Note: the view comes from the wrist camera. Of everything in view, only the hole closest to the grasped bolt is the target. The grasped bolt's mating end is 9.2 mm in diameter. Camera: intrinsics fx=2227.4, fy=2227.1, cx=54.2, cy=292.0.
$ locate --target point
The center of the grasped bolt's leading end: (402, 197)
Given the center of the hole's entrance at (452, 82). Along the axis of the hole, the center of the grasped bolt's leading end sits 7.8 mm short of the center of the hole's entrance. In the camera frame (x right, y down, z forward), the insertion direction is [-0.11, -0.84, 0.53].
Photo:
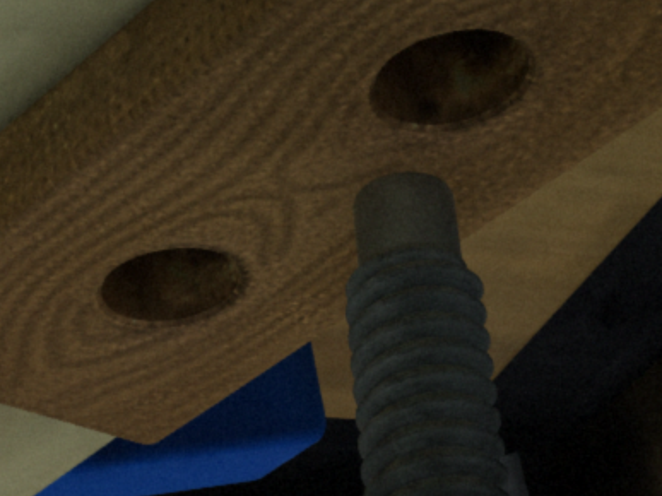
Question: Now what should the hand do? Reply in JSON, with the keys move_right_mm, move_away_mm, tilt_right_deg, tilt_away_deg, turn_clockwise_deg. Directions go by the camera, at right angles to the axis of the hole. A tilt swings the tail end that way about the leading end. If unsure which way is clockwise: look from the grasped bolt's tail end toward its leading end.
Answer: {"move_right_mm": 6.2, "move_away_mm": -3.3, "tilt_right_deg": 5, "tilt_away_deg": 1, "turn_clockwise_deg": 0}
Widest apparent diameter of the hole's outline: 159 px
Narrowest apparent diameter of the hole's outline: 90 px
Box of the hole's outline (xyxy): [374, 32, 530, 129]
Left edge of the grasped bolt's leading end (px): (352, 205)
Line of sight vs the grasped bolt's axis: 56 degrees
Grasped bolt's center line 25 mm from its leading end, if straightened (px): (462, 460)
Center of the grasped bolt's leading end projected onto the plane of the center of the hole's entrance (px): (385, 122)
